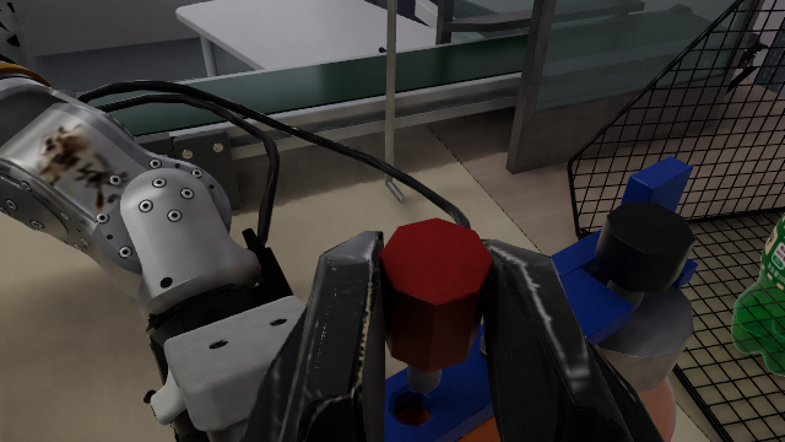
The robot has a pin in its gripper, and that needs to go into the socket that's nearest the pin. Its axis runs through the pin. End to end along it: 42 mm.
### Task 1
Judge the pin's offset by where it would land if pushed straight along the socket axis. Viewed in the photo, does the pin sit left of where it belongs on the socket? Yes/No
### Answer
No
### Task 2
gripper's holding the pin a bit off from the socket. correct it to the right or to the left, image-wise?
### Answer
to the left
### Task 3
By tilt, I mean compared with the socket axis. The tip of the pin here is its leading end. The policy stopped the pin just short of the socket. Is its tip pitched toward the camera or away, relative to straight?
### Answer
Its tip is pitched away from the camera.
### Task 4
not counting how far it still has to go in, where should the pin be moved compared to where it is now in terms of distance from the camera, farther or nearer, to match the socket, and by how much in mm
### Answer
nearer, 2.0 mm
